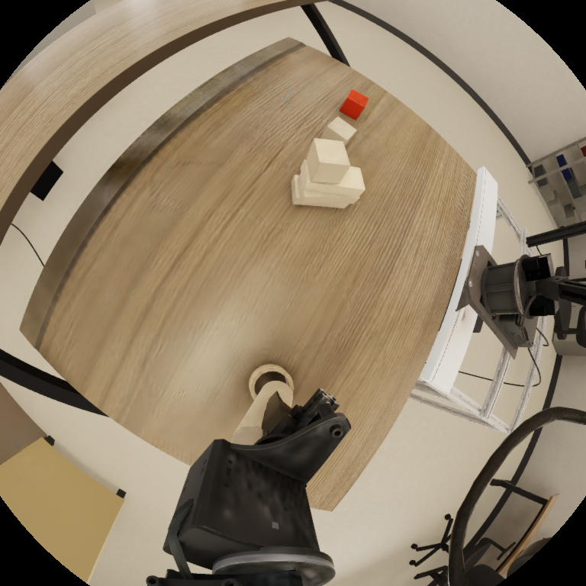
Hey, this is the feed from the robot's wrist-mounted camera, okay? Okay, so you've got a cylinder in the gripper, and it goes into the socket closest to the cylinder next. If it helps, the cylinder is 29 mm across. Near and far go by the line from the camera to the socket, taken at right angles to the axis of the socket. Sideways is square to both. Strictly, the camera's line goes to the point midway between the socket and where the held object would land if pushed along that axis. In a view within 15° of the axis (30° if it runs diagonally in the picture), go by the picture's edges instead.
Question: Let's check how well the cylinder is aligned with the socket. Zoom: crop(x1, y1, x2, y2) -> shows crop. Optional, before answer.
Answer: crop(200, 330, 350, 480)
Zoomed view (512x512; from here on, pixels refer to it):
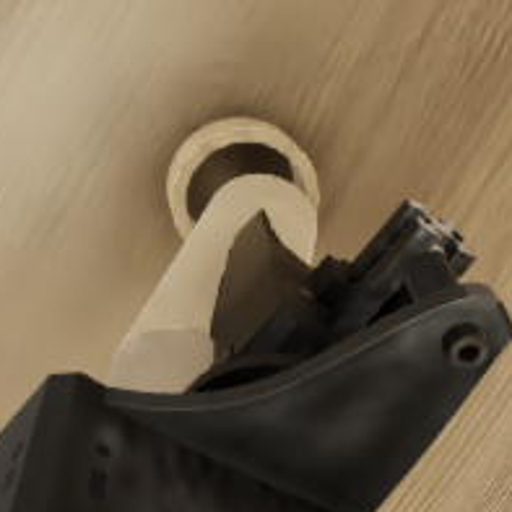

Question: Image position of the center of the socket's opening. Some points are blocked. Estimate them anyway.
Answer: (246, 199)

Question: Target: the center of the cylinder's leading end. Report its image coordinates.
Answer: (261, 225)

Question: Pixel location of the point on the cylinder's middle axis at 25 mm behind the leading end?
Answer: (247, 260)

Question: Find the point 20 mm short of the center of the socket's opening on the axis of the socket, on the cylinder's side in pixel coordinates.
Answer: (259, 222)

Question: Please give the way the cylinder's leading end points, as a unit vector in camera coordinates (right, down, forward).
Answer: [0.06, 0.08, 1.00]

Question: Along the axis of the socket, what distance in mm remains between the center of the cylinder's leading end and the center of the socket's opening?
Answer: 11.6 mm

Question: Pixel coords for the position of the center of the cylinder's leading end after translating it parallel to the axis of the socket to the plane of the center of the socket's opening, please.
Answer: (253, 212)

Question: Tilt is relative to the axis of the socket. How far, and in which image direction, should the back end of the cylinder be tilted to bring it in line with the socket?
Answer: 16° to the right

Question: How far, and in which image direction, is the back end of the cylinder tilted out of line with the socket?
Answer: 16° to the left

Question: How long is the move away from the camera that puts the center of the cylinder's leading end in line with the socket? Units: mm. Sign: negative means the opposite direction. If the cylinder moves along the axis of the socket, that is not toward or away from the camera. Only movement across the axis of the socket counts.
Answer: -4.3
